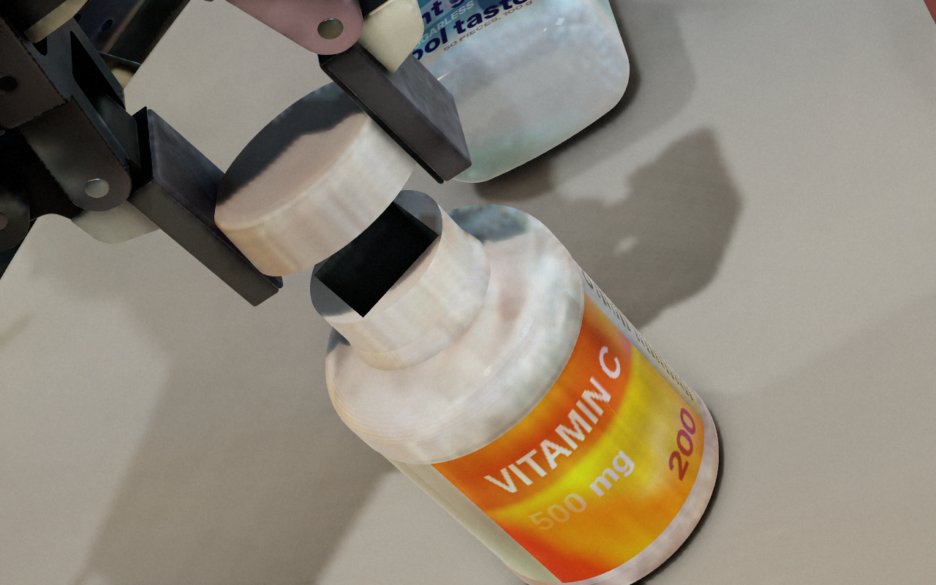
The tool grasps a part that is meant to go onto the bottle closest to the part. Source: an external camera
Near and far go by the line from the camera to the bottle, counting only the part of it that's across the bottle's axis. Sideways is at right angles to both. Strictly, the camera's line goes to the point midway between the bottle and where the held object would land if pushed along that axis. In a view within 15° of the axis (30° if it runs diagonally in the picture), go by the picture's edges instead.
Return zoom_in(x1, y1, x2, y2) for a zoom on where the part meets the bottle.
zoom_in(160, 100, 530, 470)
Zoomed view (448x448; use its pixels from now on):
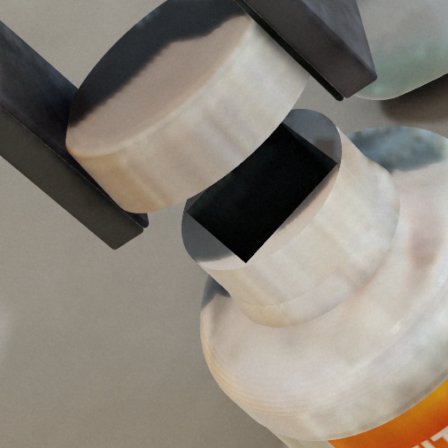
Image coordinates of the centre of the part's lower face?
x=212, y=118
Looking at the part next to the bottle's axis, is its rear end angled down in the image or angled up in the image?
up
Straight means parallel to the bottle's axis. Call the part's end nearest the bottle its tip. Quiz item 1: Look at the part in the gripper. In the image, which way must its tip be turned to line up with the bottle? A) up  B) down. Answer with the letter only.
A
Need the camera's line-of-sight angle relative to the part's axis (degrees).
67°
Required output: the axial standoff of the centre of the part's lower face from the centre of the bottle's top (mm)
15.3 mm
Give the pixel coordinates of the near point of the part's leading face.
x=251, y=154
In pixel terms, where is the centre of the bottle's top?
x=260, y=188
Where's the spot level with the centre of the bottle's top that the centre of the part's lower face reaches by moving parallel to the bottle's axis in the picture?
x=269, y=175
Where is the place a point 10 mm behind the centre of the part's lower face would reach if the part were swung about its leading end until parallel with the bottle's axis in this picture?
x=173, y=79
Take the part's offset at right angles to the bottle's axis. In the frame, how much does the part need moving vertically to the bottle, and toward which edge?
2.4 mm, toward the bottom edge
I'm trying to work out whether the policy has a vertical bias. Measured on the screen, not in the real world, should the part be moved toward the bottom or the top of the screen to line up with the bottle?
Bottom
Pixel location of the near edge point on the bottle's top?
x=303, y=230
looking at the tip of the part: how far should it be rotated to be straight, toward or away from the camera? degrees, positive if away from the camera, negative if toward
+11°
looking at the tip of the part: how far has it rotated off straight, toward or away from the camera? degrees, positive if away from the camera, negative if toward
-11°
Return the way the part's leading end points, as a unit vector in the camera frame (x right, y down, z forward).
[0.58, 0.67, 0.46]
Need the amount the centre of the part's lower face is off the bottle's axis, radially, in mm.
2.5 mm
